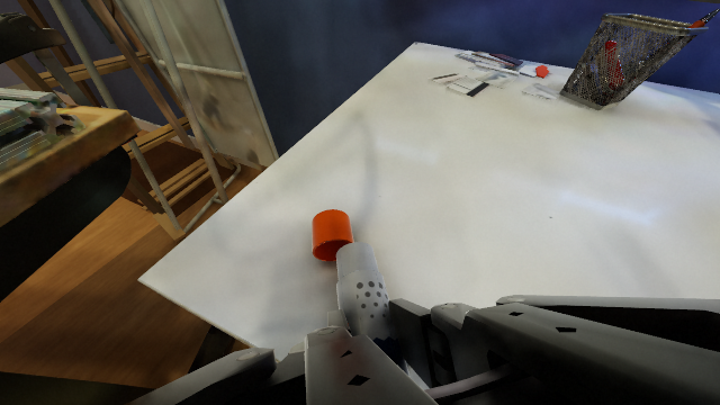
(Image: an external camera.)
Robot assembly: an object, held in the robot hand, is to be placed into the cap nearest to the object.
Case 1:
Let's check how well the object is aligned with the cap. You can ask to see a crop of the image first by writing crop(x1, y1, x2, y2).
crop(260, 180, 430, 350)
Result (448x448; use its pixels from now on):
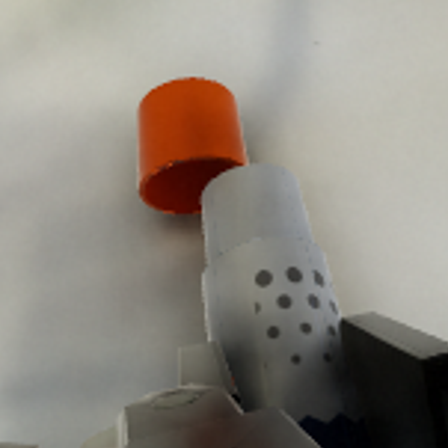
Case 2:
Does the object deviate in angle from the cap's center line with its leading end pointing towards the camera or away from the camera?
Away
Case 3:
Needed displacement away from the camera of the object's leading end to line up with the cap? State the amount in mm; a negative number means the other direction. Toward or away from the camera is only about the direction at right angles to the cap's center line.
1.0
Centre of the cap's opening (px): (195, 187)
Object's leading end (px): (250, 195)
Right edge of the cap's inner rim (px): (246, 179)
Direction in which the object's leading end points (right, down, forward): [-0.17, -0.66, 0.73]
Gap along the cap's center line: 4.8 mm
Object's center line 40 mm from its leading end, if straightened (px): (282, 380)
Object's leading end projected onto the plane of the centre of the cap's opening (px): (247, 177)
